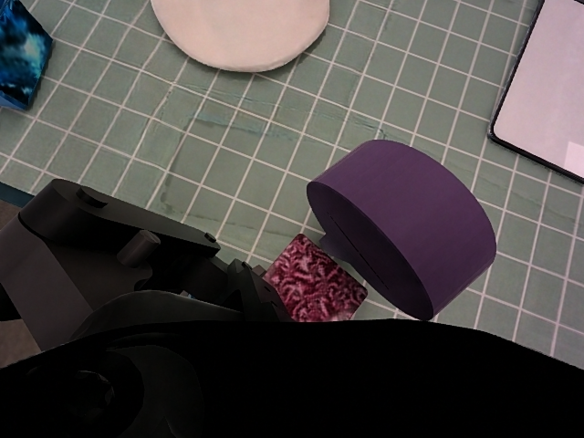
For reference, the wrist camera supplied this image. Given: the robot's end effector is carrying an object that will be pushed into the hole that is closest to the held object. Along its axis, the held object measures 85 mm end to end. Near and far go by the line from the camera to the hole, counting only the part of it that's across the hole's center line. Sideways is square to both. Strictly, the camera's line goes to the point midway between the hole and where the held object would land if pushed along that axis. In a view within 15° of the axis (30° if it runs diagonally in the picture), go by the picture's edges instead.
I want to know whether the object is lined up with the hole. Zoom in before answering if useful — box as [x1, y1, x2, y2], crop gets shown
[260, 170, 420, 330]
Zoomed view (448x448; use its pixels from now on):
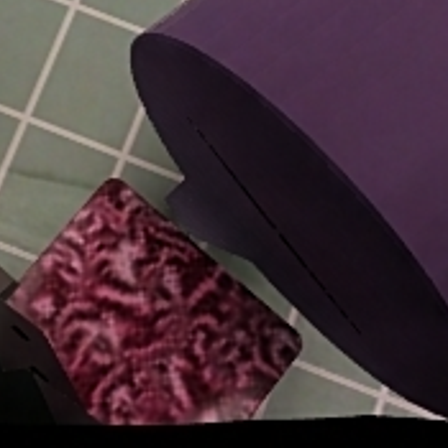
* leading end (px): (209, 254)
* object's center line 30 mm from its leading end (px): (120, 362)
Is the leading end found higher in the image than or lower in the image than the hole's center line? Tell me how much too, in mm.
higher, 2.7 mm
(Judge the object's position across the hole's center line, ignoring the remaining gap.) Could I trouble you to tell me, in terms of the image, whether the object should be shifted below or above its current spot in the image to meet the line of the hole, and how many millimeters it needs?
Below, 2.7 mm
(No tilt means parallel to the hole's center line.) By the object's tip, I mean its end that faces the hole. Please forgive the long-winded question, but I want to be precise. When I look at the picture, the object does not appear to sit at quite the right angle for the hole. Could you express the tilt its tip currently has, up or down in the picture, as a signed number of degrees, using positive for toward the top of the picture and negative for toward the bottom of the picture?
+11°
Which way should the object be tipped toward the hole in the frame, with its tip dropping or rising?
dropping
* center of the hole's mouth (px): (270, 222)
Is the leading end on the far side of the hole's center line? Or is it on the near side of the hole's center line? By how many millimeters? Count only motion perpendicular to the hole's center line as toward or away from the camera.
far side, 14.2 mm
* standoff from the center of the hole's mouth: 11.6 mm
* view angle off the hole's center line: 76 deg
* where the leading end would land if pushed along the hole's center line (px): (249, 222)
